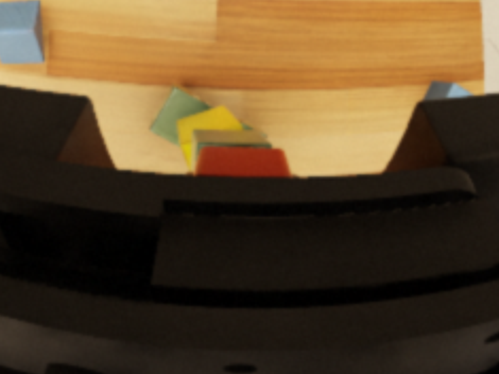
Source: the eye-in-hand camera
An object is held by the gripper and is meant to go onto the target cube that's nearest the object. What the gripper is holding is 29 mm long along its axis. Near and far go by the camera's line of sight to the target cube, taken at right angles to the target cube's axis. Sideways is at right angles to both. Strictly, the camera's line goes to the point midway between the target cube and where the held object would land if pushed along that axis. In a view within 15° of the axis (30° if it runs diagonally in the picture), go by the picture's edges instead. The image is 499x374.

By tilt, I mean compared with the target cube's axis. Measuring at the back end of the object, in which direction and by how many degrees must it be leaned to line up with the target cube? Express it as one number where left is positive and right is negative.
-10°
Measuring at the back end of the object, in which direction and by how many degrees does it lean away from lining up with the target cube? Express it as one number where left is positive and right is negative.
+10°
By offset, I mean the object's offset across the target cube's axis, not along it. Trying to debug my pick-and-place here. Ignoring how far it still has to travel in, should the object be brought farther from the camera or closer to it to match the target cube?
Farther
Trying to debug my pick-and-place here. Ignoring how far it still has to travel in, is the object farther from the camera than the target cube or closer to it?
Closer
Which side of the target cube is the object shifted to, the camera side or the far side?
The camera side, 2.8 mm.
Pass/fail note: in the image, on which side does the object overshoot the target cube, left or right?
Right
